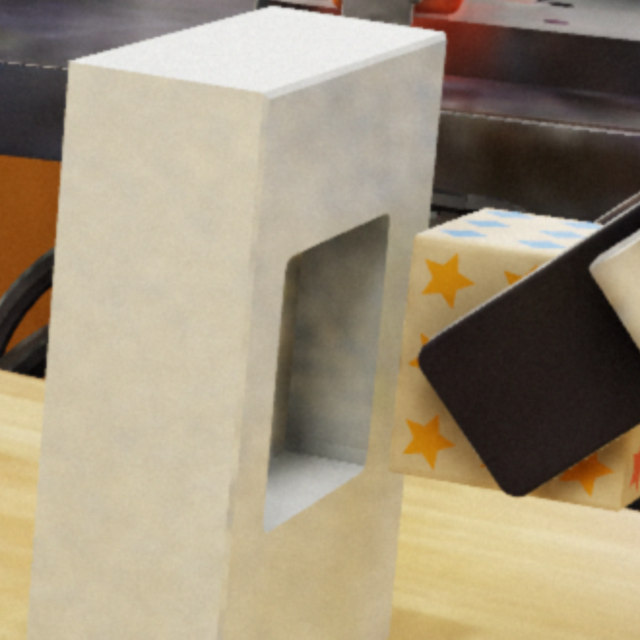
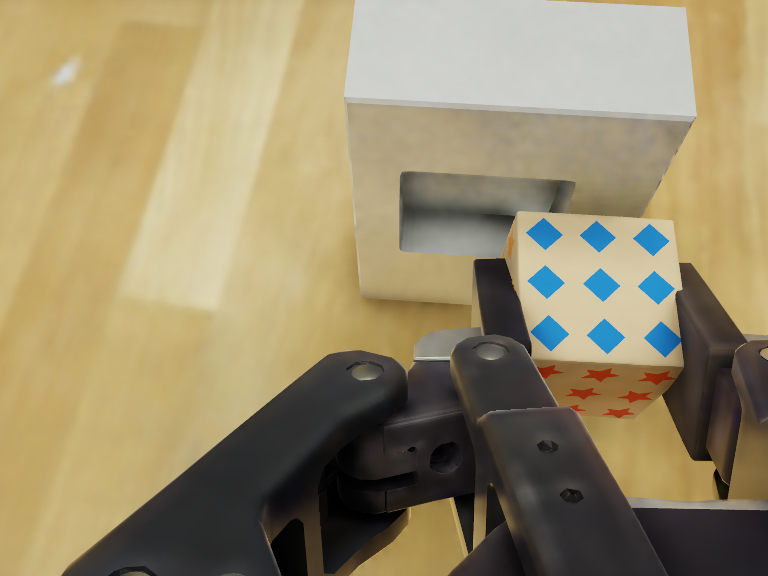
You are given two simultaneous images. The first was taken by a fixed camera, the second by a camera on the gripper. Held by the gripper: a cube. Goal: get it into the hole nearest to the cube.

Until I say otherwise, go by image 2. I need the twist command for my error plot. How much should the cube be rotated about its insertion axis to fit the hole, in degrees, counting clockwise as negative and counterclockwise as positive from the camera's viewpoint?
3°
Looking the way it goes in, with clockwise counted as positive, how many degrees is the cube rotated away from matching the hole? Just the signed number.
+3
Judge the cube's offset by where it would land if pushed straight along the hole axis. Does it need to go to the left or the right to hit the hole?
left
